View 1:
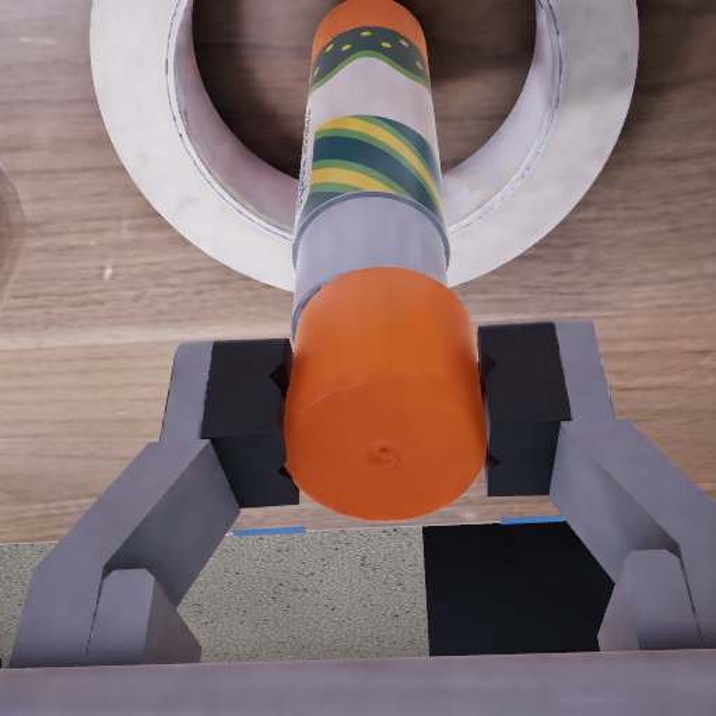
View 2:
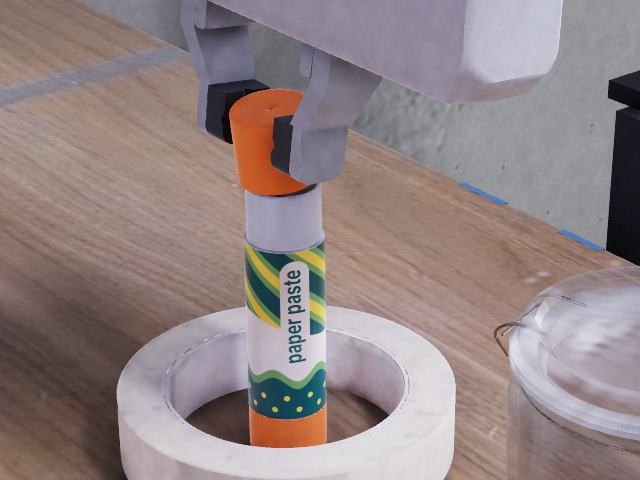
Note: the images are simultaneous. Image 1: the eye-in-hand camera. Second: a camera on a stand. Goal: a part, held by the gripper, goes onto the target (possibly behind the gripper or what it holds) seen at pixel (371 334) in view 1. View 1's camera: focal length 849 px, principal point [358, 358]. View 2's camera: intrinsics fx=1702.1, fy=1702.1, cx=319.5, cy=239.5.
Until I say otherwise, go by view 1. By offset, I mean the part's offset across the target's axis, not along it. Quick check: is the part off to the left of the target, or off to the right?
It's off to the right.
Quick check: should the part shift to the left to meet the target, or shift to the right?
It should shift to the left.
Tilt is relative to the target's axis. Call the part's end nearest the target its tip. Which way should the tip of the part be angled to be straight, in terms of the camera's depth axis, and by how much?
Toward the camera, 7.3°
